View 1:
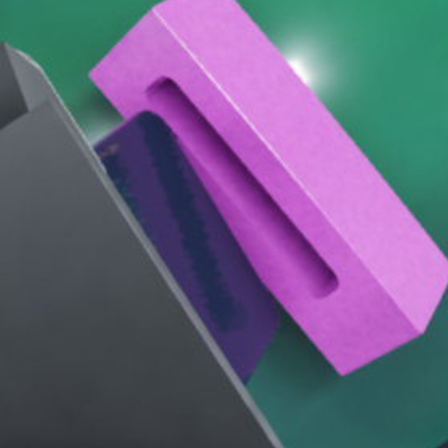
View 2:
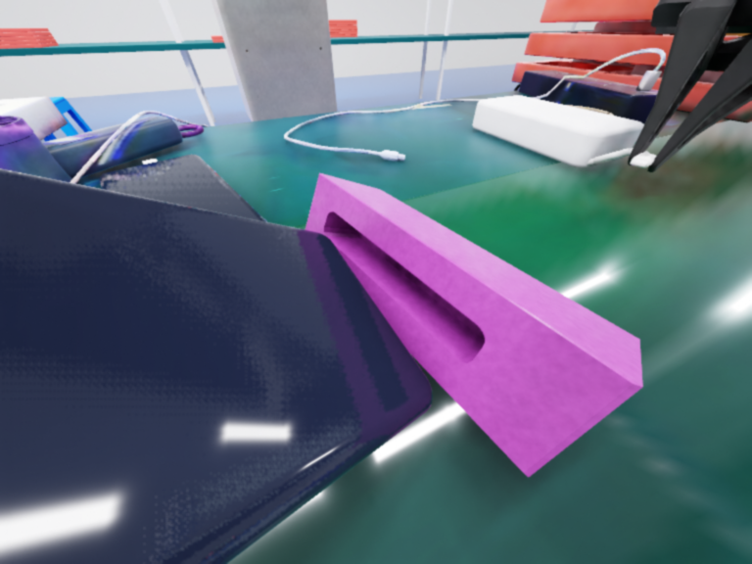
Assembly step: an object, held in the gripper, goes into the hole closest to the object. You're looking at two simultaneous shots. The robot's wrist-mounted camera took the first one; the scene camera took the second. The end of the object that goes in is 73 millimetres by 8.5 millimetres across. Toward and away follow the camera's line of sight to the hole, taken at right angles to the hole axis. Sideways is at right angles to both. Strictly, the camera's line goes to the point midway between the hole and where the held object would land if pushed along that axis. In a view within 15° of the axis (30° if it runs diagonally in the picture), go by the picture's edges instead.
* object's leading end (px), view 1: [212, 218]
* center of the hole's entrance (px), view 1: [242, 188]
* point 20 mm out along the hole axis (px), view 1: [209, 221]
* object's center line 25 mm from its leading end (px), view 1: [178, 258]
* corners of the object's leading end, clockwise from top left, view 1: [138, 121], [161, 108], [283, 312], [260, 321]
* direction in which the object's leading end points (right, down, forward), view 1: [0.35, -0.44, 0.83]
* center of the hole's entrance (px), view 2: [382, 270]
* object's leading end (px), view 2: [368, 306]
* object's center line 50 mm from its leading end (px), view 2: [197, 321]
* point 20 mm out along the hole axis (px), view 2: [331, 272]
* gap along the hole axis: 1.1 mm
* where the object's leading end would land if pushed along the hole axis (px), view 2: [370, 306]
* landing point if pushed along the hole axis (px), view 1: [214, 217]
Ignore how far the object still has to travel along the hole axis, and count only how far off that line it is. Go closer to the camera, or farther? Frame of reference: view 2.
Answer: Closer.
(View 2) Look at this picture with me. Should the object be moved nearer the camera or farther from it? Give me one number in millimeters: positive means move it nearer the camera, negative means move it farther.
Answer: +7.9 mm
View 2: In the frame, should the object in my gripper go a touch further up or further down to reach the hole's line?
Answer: up
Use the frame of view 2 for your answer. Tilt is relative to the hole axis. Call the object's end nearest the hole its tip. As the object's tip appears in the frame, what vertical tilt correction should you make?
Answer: Tip tilted up
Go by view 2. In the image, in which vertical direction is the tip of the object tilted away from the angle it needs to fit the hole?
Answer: Down
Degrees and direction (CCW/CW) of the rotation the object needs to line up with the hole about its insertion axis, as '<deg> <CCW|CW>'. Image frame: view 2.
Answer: 12 CCW
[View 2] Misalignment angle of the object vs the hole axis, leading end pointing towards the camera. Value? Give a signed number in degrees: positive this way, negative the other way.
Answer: -6
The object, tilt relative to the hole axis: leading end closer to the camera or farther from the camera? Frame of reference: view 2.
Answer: farther
